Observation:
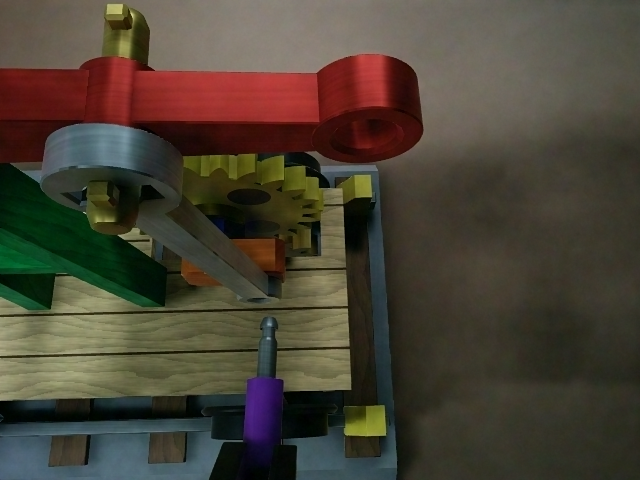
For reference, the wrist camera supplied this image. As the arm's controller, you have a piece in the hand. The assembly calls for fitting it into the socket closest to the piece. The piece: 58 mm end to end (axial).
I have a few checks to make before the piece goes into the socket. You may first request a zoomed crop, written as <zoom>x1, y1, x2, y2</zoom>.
<zoom>200, 280, 350, 430</zoom>
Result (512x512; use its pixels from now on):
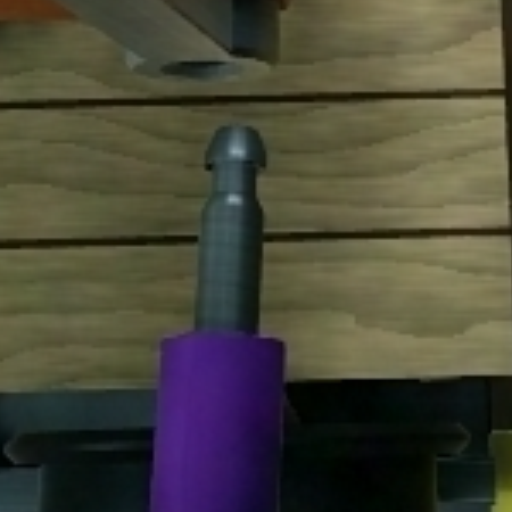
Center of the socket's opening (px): [202, 68]
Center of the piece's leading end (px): [237, 130]
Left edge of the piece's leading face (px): [210, 129]
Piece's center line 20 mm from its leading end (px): [225, 344]
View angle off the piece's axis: 75.2 degrees
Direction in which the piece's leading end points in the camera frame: [0.02, -0.92, 0.40]
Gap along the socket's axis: 0.0064 m
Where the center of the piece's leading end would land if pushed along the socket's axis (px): [237, 64]
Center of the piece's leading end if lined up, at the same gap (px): [202, 133]
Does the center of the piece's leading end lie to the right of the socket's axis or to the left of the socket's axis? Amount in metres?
0.0034 m right
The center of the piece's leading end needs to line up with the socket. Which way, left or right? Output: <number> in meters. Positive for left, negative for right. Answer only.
+0.0034
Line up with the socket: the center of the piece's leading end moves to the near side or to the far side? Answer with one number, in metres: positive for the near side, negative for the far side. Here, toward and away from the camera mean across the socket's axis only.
-0.0017
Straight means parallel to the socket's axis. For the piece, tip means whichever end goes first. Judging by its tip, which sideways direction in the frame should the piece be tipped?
Left
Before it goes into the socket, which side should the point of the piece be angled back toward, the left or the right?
It should be angled back toward the left.
